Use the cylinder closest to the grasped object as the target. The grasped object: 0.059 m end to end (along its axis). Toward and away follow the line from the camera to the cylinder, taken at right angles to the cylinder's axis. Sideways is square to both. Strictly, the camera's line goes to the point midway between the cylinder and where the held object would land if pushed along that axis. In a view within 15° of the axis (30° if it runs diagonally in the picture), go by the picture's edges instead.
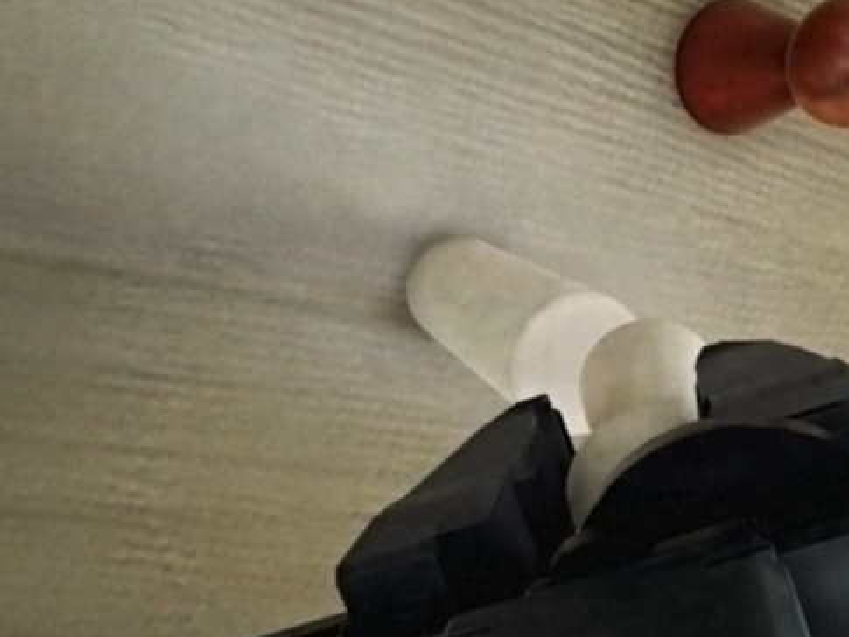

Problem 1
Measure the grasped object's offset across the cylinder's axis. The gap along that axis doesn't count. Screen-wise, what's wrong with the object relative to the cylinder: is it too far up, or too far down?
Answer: It's too far up on the screen.
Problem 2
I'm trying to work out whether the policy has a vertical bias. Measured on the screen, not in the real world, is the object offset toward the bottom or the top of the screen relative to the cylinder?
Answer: Top
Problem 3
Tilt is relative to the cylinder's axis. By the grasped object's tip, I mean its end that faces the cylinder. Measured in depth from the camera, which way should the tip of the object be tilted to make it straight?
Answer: Toward the camera
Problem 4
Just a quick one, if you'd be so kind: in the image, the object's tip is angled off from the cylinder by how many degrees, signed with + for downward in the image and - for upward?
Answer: -14°
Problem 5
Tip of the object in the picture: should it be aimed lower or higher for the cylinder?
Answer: lower
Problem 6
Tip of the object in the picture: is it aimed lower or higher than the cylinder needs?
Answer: higher
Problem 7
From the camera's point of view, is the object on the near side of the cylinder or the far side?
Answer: The near side.
